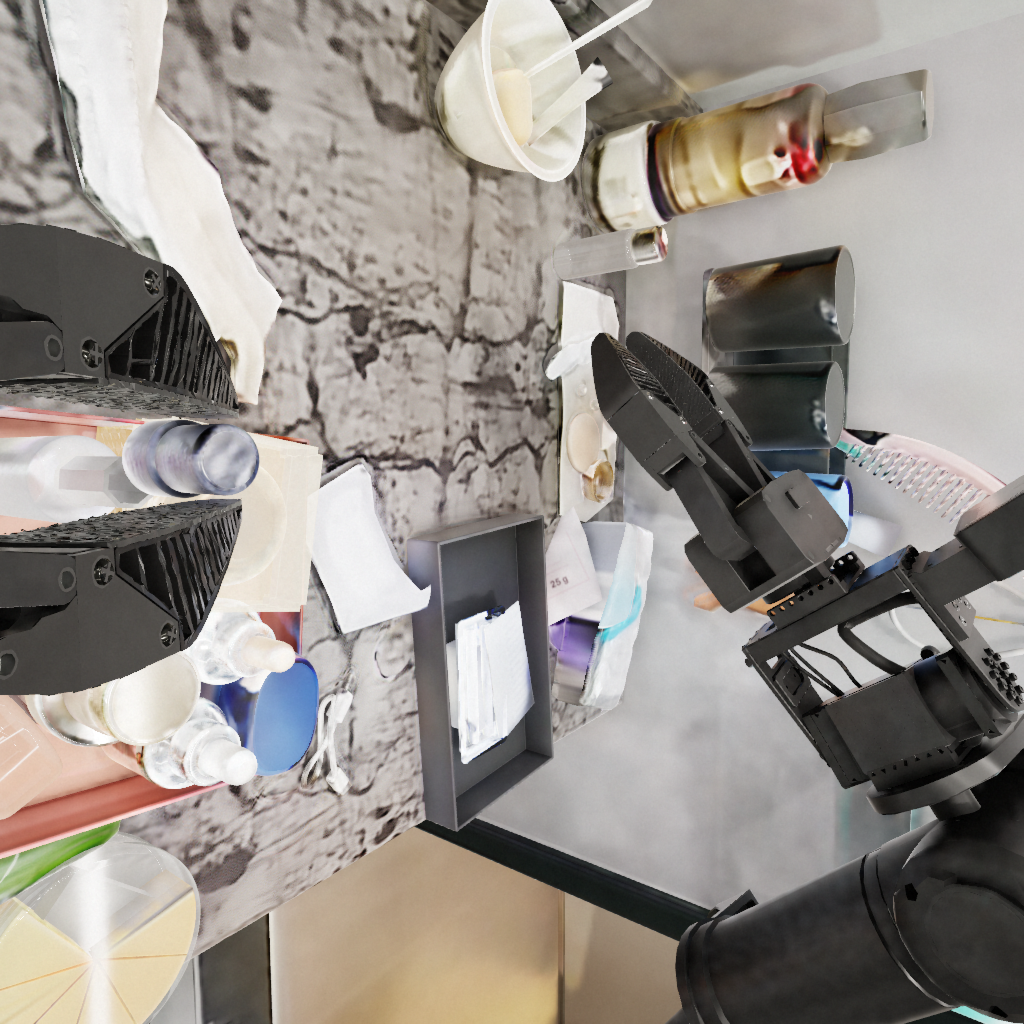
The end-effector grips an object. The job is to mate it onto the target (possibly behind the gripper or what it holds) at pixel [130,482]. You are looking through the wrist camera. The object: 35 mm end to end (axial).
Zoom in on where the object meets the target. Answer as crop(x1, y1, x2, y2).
crop(40, 390, 270, 620)
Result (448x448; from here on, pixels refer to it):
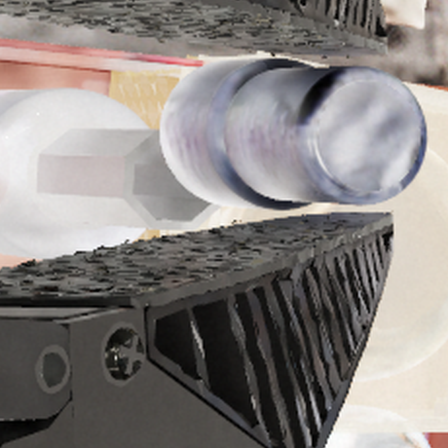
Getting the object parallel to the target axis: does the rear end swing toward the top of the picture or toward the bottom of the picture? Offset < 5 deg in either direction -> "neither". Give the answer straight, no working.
neither
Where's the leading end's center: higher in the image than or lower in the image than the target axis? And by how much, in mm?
Higher, 7.2 mm
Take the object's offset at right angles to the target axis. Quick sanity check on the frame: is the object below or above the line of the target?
Above
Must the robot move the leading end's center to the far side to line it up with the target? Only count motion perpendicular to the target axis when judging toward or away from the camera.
Yes
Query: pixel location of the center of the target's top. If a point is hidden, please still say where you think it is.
[176, 180]
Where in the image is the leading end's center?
[236, 133]
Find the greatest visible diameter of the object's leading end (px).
150 px
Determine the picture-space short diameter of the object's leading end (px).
144 px
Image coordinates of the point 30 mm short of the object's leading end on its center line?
[349, 135]
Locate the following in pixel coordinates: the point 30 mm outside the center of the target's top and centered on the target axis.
[279, 185]
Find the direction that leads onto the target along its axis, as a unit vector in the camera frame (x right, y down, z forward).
[-0.80, -0.05, 0.60]
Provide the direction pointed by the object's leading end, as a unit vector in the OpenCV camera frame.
[-0.79, -0.05, 0.61]
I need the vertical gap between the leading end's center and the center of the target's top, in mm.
21.7 mm
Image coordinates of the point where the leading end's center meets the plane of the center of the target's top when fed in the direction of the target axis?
[164, 133]
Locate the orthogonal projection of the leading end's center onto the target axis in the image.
[248, 184]
